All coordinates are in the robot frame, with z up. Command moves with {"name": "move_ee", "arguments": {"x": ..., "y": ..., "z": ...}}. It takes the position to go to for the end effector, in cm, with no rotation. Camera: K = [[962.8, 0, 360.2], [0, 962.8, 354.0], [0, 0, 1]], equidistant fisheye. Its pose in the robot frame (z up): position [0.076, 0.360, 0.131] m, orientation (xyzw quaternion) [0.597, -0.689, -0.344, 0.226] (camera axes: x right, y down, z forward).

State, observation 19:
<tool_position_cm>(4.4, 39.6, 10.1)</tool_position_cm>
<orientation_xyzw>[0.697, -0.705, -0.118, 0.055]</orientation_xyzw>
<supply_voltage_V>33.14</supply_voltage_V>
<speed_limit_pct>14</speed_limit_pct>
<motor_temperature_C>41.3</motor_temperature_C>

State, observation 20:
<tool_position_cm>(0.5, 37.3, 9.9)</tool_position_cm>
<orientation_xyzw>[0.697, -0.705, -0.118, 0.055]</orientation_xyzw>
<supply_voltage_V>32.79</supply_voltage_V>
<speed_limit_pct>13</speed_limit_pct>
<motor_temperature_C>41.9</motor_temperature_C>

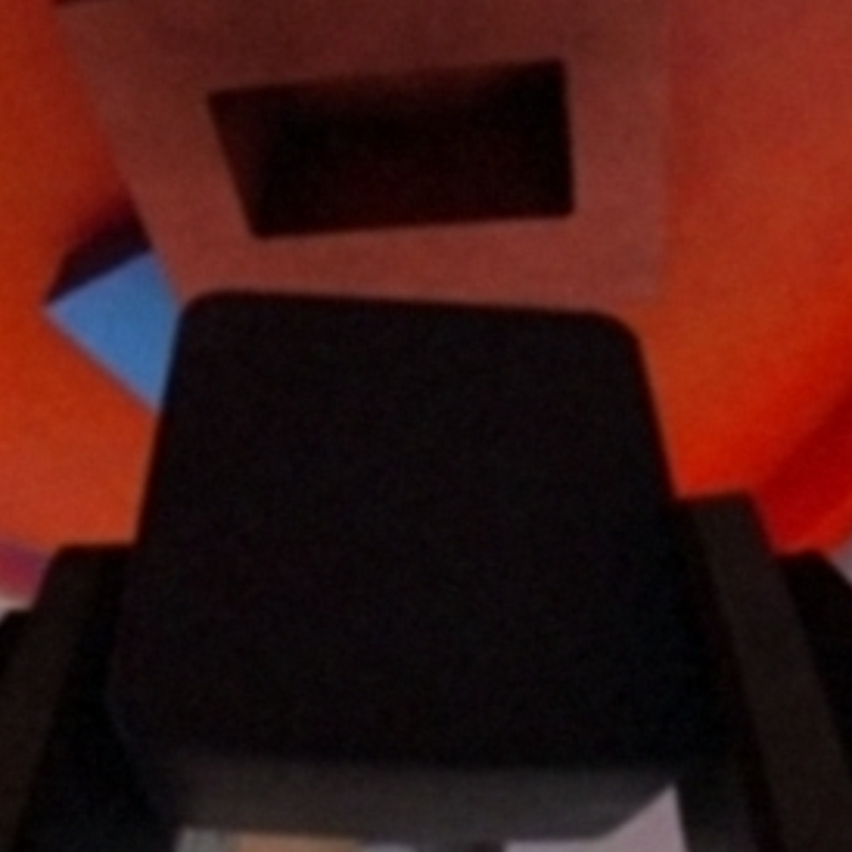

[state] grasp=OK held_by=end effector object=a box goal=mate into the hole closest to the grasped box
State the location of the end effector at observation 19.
(4.4, 39.6, 10.1)
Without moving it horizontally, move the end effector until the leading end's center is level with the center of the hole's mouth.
{"name": "move_ee", "arguments": {"x": 0.5, "y": 37.3, "z": 6.5}}
